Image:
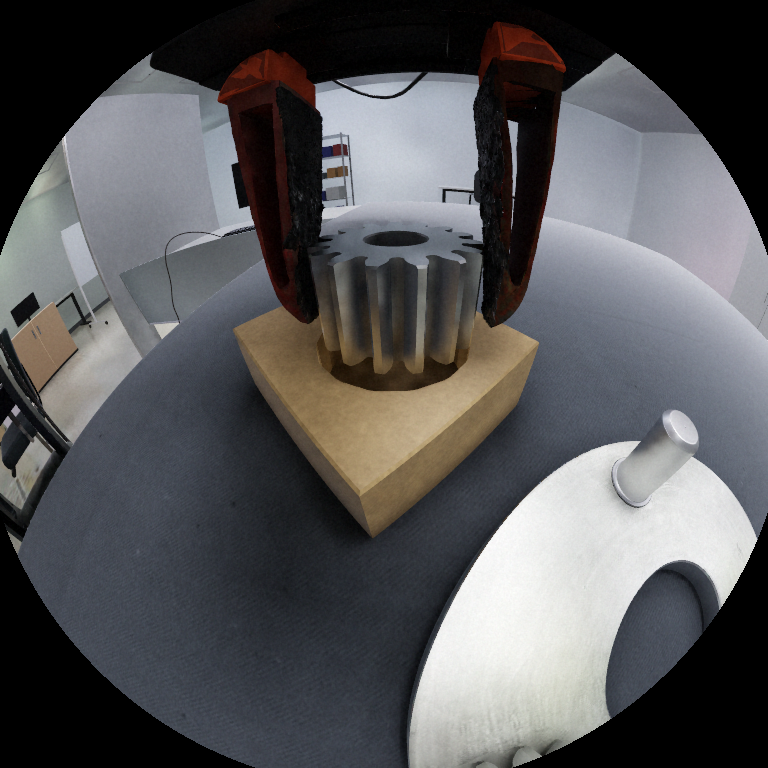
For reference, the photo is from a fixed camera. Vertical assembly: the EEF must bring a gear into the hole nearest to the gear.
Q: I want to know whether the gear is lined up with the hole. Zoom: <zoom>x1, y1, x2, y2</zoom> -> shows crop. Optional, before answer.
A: <zoom>250, 130, 570, 450</zoom>
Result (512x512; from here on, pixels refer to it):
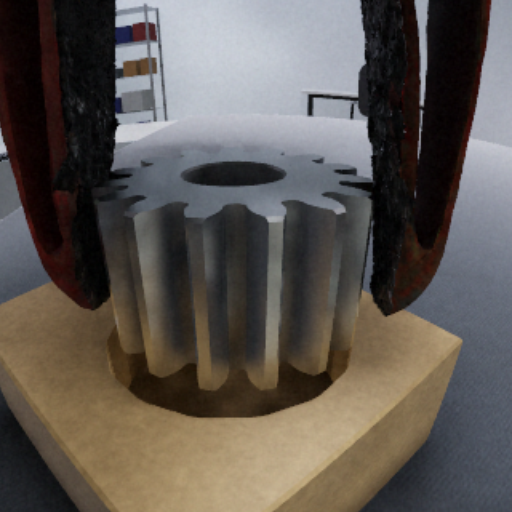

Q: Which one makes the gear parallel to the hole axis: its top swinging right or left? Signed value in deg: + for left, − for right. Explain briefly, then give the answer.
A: Bottom at x=236, y=312
20 mm back along its center line: x=234, y=204
If it were straight, that would be at x=233, y=204
The difference has a component of 0.7 px right
At about 6.51 px/mm, that's 0.7 / 6.51 = 0.1 mm
Its top leans asin(0.1 / 20) = 0° that way
Answer: 0

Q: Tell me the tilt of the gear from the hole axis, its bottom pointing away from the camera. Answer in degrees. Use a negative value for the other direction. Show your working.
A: Bottom at x=236, y=312
20 mm back along its center line: x=234, y=204
If it were straight, that would be at x=233, y=204
The difference has a component of 0.8 px toward the camera
At about 1.85 px/mm, that's 0.8 / 1.85 = 0.4 mm
Its top leans asin(0.4 / 20) = 1° that way, so its bottom points away from the camera
Answer: 1

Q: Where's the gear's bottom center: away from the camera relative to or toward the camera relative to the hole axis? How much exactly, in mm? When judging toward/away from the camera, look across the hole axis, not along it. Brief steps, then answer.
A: Bottom at x=236, y=312, hole at x=228, y=332
Gap along the axis ≈ 2.1 mm
Pushed straight in, it lands at x=236, y=322
Its miss has a component of 9.0 px away from the camera
Scale that way ≈ 3.05 px/mm
Offset = 9.0 / 3.05 = 3.0 mm
Answer: Away, 3.0 mm

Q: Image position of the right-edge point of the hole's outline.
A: x=350, y=330

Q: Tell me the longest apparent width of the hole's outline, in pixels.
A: 247 px

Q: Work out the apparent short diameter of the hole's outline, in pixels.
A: 140 px

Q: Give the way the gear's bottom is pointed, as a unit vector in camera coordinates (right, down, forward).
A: [0.04, 0.72, 0.70]

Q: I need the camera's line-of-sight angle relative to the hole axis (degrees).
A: 57 degrees

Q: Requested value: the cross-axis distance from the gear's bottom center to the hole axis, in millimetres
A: 3.3 mm
